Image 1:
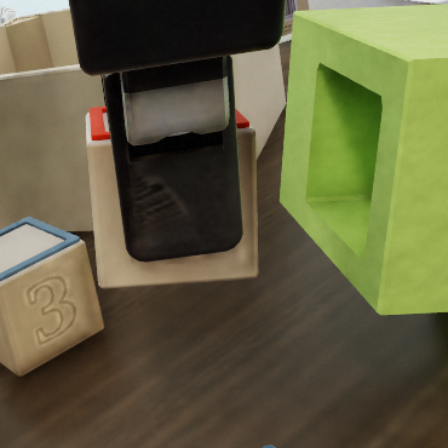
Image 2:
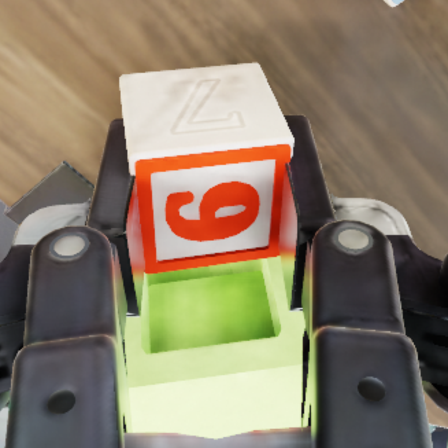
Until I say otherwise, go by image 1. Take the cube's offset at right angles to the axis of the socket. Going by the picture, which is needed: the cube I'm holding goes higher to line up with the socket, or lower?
higher
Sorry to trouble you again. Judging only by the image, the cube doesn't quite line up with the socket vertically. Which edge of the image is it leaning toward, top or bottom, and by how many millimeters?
Bottom, 4 mm
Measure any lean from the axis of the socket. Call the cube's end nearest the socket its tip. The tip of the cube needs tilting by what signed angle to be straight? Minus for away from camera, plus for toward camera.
-5°
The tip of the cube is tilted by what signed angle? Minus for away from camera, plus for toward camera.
+5°
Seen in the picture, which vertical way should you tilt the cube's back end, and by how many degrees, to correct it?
Up, 2°
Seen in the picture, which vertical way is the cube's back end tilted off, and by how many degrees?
Down, 2°
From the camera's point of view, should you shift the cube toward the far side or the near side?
The near side
